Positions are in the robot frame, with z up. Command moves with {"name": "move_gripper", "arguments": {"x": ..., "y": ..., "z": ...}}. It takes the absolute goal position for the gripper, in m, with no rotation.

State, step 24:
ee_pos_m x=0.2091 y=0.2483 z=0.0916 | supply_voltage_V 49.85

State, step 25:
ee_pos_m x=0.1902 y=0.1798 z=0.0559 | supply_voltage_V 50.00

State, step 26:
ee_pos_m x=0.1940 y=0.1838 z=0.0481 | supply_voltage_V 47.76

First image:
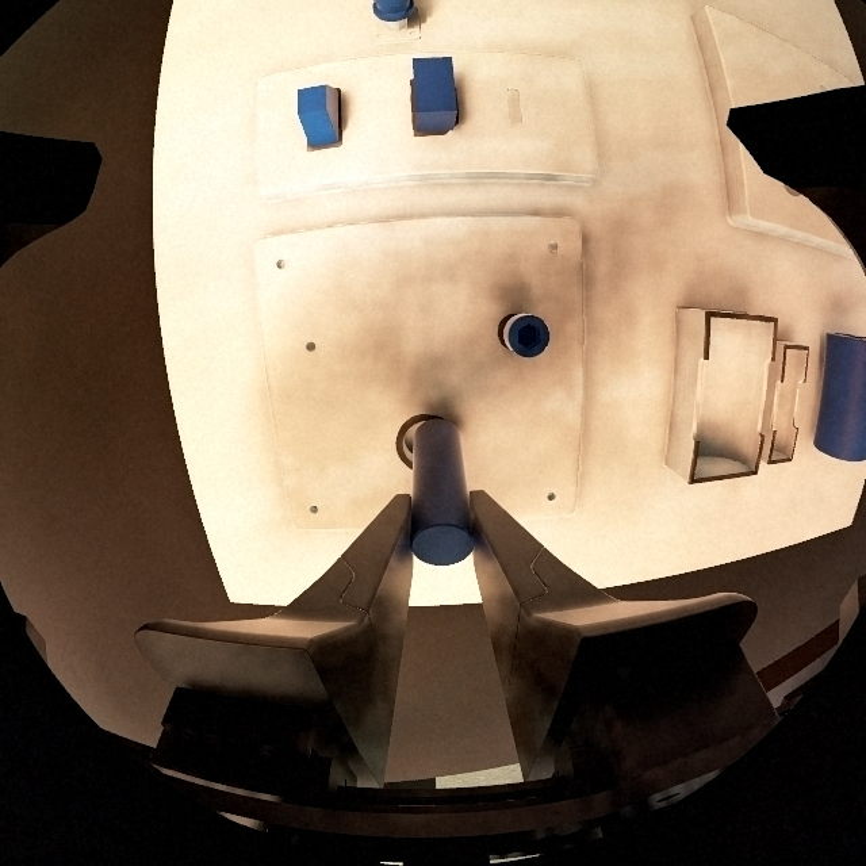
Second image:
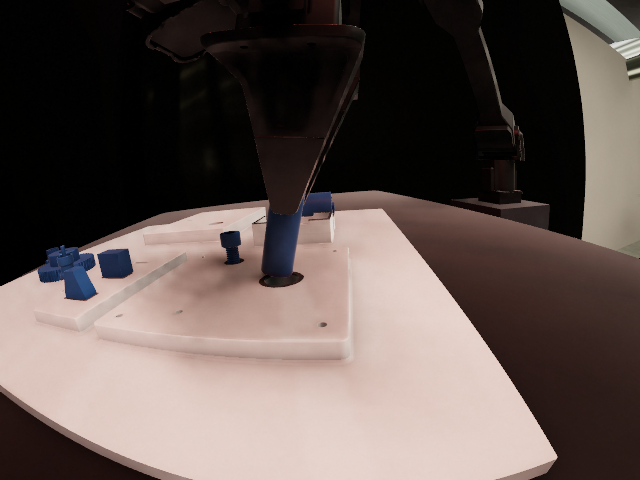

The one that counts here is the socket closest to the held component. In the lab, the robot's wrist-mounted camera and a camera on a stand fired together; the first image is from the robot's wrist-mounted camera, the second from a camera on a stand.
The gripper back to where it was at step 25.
{"name": "move_gripper", "arguments": {"x": 0.1902, "y": 0.1798, "z": 0.0559}}
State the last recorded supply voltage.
47.76 V
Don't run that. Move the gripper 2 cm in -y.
{"name": "move_gripper", "arguments": {"x": 0.1940, "y": 0.1638, "z": 0.0481}}
